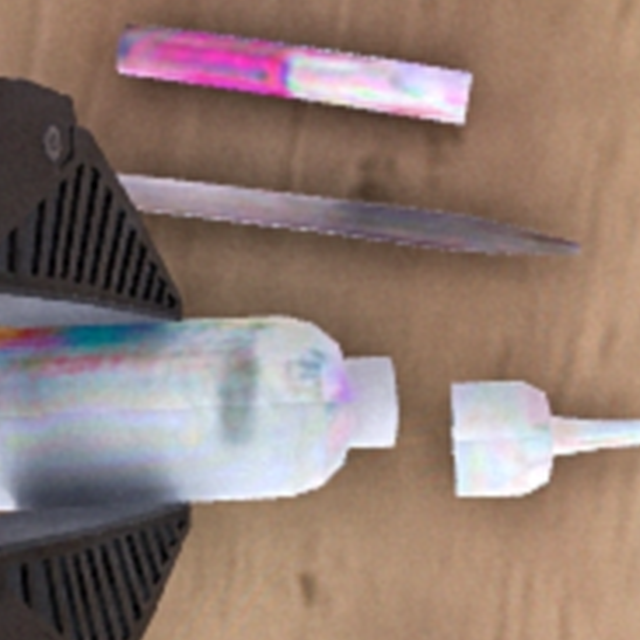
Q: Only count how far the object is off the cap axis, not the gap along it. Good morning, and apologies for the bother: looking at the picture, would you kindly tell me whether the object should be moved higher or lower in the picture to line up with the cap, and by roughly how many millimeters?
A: Lower, by 7 mm
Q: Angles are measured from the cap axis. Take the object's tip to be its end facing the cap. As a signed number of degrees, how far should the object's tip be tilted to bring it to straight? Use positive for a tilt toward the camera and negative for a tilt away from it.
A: +10.3°
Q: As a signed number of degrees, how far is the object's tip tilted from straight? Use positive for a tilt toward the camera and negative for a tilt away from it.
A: -10.3°
